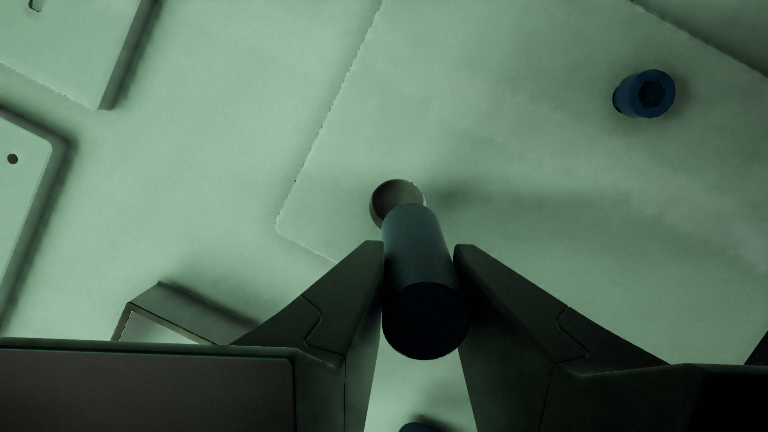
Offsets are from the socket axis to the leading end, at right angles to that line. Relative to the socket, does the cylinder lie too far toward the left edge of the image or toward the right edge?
It lies too far toward the right edge.
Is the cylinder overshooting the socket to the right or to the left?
right
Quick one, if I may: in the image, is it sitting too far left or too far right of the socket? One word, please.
right
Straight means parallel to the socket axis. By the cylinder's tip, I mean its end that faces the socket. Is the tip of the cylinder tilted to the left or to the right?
The tip is tilted to the left.
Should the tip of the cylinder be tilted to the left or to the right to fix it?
The tip should be tilted to the right.
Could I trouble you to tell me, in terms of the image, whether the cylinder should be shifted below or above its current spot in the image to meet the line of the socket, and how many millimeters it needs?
Above, 3.5 mm
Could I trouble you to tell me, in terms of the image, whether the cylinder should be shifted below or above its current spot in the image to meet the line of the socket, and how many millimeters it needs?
Above, 3.5 mm
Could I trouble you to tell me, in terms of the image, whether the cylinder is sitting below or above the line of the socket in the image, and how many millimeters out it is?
Below, 3.5 mm
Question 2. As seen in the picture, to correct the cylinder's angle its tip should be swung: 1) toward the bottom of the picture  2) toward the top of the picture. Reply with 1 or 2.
1
